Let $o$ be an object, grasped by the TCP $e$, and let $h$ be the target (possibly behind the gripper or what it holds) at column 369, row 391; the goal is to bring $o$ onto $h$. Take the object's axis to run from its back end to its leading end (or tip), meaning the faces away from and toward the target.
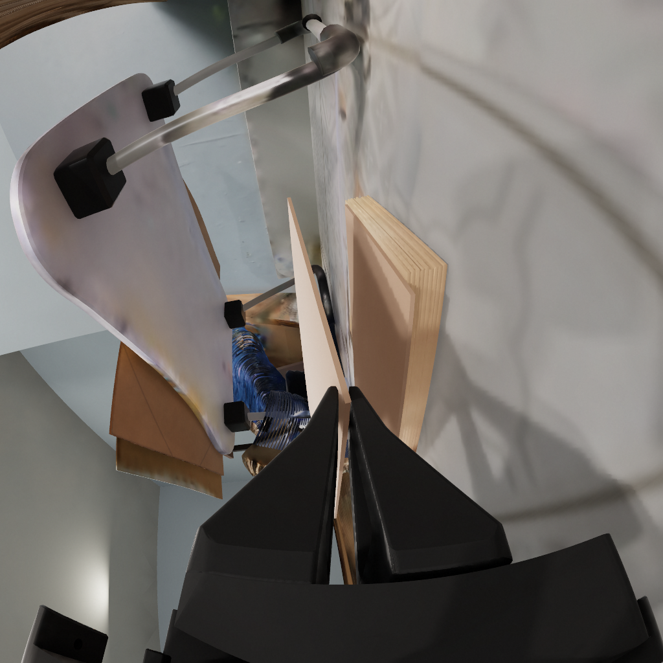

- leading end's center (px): (318, 406)
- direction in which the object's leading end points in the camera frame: [0.98, -0.17, 0.14]
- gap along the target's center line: 42 mm
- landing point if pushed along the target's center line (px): (373, 396)
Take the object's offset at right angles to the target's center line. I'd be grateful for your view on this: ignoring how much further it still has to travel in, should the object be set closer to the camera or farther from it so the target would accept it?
farther
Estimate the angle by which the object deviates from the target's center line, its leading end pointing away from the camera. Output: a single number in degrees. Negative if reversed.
4
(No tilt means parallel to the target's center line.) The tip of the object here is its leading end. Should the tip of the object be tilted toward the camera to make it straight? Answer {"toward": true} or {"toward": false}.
{"toward": true}
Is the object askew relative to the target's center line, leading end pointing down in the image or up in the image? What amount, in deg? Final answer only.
1° up
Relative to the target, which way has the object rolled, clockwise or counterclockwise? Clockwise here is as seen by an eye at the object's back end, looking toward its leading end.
clockwise
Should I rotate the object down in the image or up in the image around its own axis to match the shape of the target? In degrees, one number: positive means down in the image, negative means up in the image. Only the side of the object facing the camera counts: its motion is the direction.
-12
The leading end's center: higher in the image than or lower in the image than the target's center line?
lower
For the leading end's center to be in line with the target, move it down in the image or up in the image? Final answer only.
up
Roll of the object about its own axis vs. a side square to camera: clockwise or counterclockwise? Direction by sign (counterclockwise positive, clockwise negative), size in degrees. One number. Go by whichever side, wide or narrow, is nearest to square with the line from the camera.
26
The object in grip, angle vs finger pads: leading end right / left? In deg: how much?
Can't tell exactly from this view: probably between 13° right and 99° right. I'd look again from closer, or from another side.
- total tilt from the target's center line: 4°
